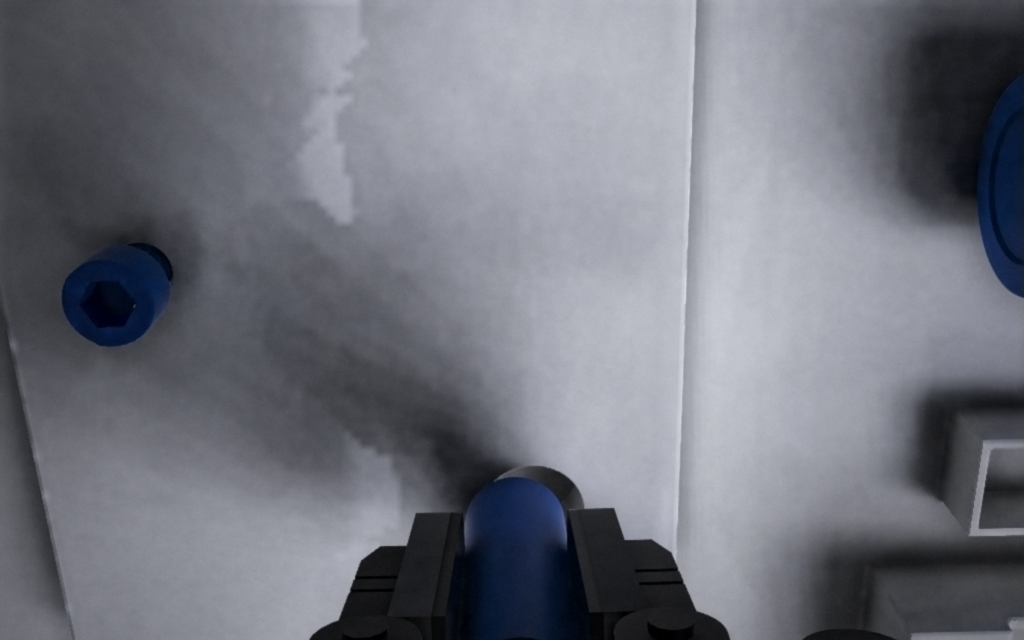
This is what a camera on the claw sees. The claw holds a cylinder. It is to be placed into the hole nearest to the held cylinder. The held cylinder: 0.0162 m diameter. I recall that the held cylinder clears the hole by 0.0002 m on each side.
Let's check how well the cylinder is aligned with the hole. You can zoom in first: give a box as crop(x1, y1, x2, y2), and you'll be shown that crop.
crop(360, 370, 630, 640)
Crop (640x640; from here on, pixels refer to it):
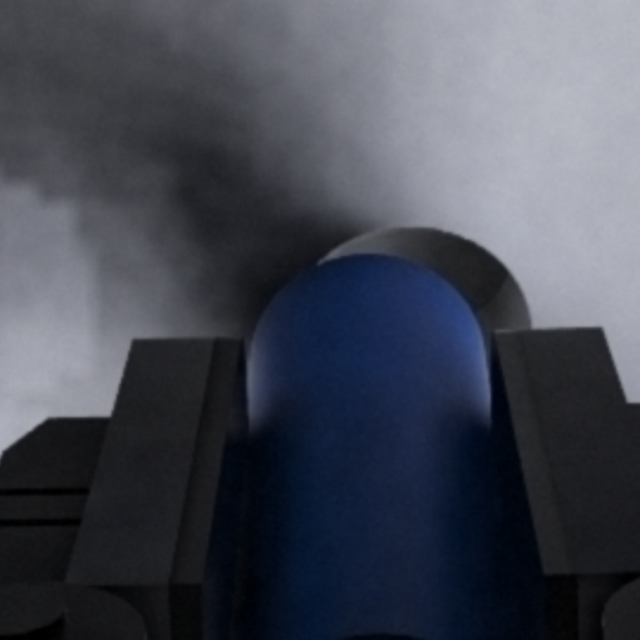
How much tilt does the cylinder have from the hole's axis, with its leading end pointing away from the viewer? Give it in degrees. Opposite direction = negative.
7
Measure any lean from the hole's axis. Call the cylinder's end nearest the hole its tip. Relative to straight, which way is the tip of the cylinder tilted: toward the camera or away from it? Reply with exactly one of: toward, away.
away
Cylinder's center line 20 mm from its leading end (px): [371, 500]
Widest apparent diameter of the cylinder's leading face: 234 px
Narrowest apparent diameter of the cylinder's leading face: 214 px
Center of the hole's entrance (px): [409, 334]
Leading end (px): [367, 359]
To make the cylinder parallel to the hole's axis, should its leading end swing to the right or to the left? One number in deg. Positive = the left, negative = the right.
-1
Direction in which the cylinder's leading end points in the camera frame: [-0.01, -0.25, 0.97]
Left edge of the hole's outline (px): [288, 337]
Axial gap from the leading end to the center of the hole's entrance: 3.0 mm
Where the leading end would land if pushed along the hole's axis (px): [367, 336]
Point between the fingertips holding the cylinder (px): [373, 529]
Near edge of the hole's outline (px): [407, 228]
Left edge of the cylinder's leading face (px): [250, 363]
